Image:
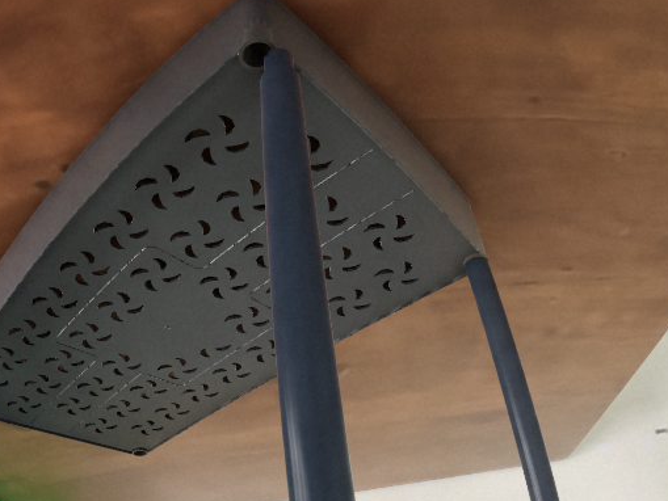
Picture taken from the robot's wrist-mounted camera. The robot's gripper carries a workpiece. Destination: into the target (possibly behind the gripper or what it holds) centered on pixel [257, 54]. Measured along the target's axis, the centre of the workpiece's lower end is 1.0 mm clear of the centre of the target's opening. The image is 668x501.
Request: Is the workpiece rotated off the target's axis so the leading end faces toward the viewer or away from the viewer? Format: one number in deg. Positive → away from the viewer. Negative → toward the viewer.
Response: -1
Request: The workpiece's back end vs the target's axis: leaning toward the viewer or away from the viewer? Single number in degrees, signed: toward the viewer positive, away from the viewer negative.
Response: -1
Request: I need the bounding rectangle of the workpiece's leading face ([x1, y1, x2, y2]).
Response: [263, 48, 293, 71]
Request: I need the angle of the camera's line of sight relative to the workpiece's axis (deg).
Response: 30 degrees
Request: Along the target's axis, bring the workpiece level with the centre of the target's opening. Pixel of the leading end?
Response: [278, 59]
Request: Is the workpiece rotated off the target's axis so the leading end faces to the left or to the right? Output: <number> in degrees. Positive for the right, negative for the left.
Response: 1
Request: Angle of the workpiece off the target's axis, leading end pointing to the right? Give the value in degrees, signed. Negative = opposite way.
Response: 1
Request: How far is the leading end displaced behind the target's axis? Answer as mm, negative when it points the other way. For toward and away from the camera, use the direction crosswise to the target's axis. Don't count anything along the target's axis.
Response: 3
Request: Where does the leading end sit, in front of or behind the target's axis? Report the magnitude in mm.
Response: behind, 3 mm
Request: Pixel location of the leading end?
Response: [278, 60]
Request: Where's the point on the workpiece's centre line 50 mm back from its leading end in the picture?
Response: [283, 123]
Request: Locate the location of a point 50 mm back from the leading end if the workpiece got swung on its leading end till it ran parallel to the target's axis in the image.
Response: [284, 120]
